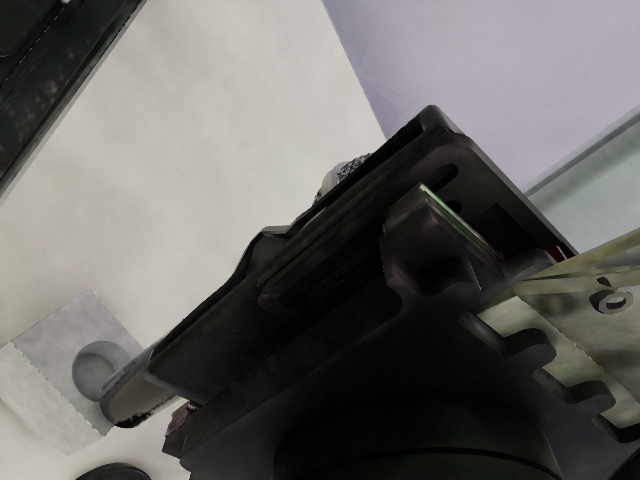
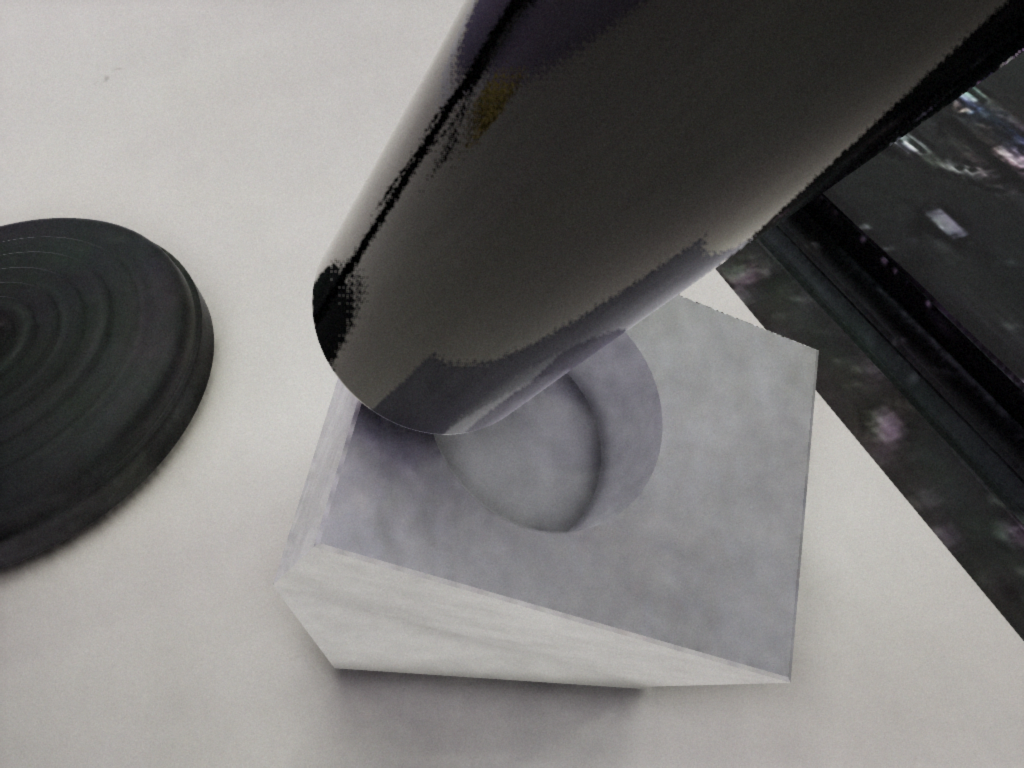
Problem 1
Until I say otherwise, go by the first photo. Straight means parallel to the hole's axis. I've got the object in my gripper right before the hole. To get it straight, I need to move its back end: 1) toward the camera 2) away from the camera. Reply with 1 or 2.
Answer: 2
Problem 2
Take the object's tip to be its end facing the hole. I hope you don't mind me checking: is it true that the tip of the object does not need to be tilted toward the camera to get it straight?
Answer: No
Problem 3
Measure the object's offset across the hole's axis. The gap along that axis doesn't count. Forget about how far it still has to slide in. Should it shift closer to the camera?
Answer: Yes
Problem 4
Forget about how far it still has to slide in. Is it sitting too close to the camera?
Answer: No
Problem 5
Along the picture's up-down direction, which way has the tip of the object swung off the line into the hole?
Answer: Downward
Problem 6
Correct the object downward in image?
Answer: No
